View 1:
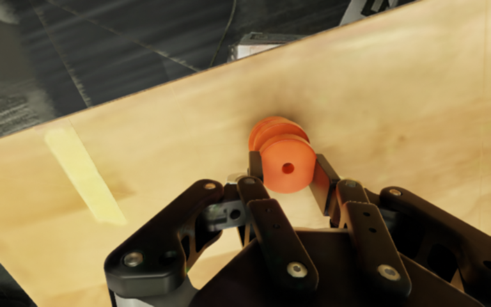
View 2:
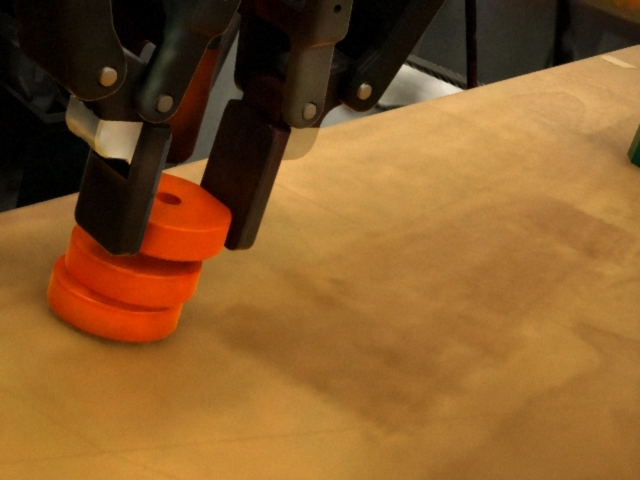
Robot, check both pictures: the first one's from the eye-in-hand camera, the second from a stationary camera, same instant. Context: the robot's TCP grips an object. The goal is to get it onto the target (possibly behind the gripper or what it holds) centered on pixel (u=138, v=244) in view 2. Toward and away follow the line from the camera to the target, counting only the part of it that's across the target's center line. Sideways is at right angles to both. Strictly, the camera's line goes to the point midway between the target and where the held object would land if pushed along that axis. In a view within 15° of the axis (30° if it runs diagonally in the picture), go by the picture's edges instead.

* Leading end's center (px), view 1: x=285, y=160
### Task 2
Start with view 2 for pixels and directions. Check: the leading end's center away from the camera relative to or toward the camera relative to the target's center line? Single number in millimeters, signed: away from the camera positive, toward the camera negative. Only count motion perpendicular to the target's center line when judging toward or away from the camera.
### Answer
-2.5
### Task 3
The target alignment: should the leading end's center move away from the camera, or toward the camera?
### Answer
Away
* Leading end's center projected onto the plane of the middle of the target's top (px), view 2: x=151, y=251
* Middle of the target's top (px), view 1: x=282, y=150
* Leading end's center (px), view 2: x=157, y=230
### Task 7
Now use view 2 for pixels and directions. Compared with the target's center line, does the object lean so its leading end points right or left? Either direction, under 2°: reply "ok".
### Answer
ok
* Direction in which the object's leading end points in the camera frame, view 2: [-0.30, 0.88, 0.37]
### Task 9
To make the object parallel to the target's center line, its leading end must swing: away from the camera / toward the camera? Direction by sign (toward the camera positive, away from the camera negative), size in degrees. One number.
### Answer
1
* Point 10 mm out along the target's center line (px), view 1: x=284, y=156
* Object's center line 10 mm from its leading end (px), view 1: x=287, y=167
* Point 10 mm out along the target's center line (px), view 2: x=147, y=212
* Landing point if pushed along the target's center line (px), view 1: x=283, y=156
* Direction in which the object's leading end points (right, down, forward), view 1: [0.00, -0.39, 0.92]
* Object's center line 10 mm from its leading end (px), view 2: x=166, y=198
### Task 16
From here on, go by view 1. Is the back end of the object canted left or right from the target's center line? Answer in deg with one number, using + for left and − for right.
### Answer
1
